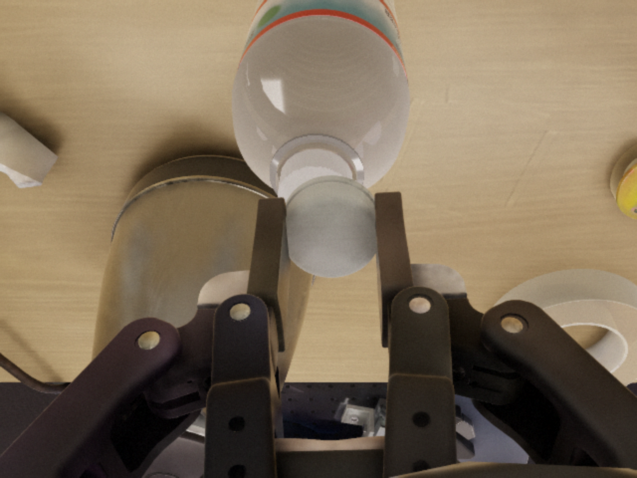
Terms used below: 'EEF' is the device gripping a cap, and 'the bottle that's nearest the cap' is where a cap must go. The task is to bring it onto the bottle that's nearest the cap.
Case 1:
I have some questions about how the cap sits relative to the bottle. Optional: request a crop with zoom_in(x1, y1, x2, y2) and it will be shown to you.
zoom_in(180, 80, 390, 290)
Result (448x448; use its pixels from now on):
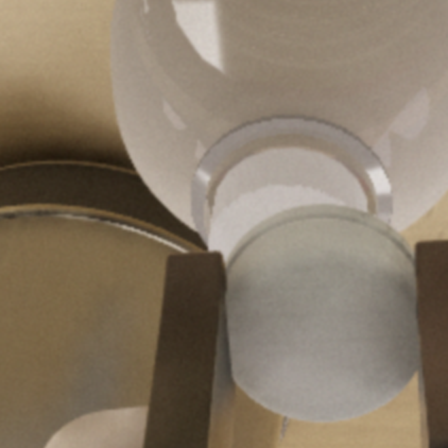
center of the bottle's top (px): [288, 252]
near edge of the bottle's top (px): [290, 184]
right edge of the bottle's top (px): [369, 255]
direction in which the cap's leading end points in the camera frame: [0.02, -0.54, 0.84]
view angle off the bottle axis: 38°
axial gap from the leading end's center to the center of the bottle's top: 6 mm
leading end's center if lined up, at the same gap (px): [286, 278]
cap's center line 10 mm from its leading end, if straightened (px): [321, 345]
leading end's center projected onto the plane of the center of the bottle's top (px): [323, 269]
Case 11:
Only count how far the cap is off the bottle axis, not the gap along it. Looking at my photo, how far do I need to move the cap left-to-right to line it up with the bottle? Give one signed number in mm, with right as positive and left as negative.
-5 mm
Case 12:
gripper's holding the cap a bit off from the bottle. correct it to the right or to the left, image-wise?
to the left
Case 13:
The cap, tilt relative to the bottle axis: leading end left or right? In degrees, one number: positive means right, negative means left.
0
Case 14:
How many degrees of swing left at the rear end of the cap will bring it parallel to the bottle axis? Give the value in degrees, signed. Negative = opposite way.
0
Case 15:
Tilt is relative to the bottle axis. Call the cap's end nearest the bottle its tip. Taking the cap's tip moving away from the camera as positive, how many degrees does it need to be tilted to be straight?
-9°
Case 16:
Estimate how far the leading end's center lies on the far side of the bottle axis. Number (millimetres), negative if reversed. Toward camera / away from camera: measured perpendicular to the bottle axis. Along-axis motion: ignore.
3
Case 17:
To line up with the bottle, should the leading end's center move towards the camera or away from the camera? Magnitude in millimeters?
3 mm towards
